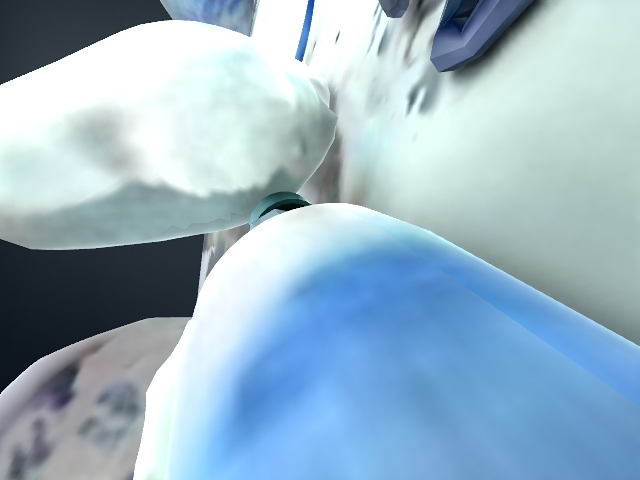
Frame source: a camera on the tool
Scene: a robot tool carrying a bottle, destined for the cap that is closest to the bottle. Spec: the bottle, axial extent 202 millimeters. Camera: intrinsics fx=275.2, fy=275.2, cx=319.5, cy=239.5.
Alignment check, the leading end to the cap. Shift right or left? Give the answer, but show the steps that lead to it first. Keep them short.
Leading end at (278, 239), cap at (290, 235)
Gap along the axis ≈ 3.0 mm
Pushed straight in, it lands at (277, 237)
Its miss has a component of 13.4 px left
Scale that way ≈ 2.18 px/mm
Offset = 13.4 / 2.18 = 6.1 mm
=> right
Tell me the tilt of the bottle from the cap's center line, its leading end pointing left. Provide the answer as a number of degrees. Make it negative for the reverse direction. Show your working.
Leading end at (278, 239)
50 mm back along its center line: (317, 310)
If it were straight, that would be at (320, 308)
The difference has a component of 2.7 px left
At about 3.36 px/mm, that's 2.7 / 3.36 = 0.8 mm
Its tail end leans asin(0.8 / 50) = 1° that way, so its leading end points right
=> -1
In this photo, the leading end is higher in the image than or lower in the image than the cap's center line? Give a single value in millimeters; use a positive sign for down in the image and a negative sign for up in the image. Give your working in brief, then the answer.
Leading end at (278, 239), cap at (290, 235)
Gap along the axis ≈ 3.0 mm
Pushed straight in, it lands at (277, 237)
Its miss has a component of 0.1 px down in the image
Scale that way ≈ 2.02 px/mm
Offset = 0.1 / 2.02 = 0.0 mm
=> 0.0
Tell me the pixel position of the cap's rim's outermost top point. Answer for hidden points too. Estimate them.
(289, 202)
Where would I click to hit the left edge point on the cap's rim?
(256, 240)
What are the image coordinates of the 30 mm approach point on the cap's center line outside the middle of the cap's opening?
(312, 266)
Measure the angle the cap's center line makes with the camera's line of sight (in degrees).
28°
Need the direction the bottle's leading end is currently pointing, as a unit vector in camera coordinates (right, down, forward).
[-0.35, -0.40, 0.85]
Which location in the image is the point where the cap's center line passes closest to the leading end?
(292, 237)
